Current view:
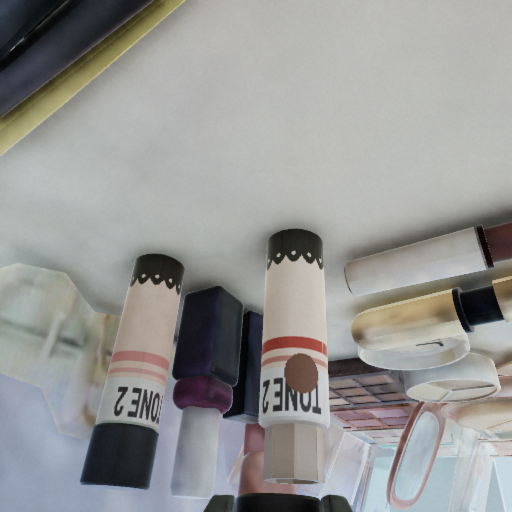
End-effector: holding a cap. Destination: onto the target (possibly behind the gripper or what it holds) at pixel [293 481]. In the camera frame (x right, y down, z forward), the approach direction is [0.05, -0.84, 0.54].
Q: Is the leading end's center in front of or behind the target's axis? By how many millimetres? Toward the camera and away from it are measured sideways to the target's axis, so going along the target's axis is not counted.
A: Can't tell exactly from this view: somewhere between 16 mm in front and 5 mm in front. A closer look or another angle would help.
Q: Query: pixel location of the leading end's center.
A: (278, 497)
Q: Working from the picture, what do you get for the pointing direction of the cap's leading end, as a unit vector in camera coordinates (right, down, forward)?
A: [0.04, -0.82, 0.57]
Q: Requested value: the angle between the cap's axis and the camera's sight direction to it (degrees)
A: 85°
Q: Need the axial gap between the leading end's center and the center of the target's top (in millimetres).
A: 4 mm
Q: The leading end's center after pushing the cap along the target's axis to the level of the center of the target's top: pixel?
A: (279, 477)
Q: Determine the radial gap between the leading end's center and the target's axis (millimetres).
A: 8 mm
